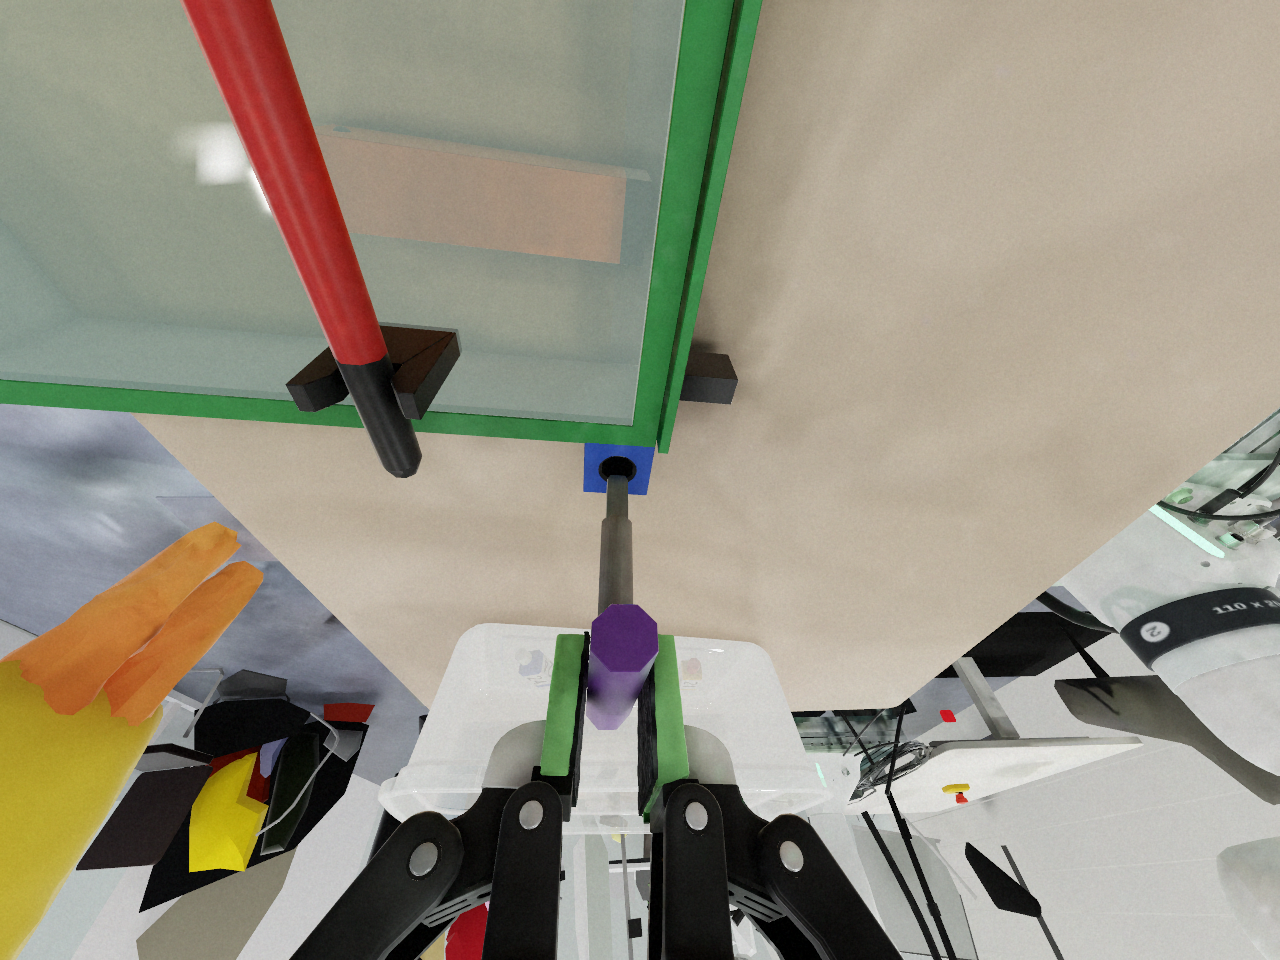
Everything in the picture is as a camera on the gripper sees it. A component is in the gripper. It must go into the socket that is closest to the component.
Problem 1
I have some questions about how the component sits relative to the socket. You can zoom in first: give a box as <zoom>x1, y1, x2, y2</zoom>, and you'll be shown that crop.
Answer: <zoom>570, 420, 690, 540</zoom>
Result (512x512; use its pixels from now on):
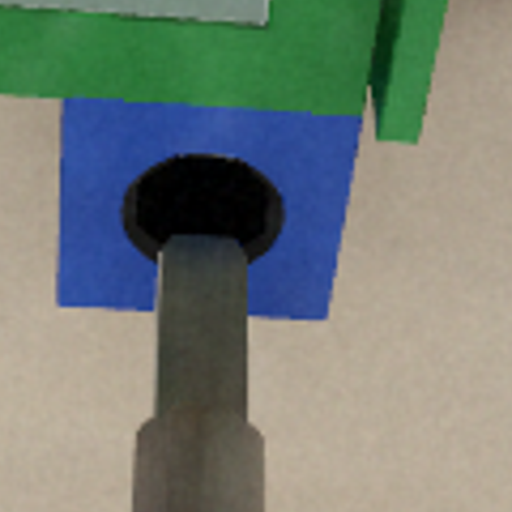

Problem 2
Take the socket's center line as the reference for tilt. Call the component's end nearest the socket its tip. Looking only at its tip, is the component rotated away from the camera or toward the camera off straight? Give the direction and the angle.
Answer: Toward the camera, 6°

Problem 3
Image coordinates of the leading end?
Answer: [200, 255]

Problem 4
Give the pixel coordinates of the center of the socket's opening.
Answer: [202, 215]

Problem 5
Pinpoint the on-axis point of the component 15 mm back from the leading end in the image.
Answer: [199, 384]

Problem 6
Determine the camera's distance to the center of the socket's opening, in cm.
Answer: 17.2 cm

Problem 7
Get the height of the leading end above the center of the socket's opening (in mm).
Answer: 7.4

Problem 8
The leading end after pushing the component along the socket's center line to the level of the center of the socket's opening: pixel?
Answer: [201, 203]
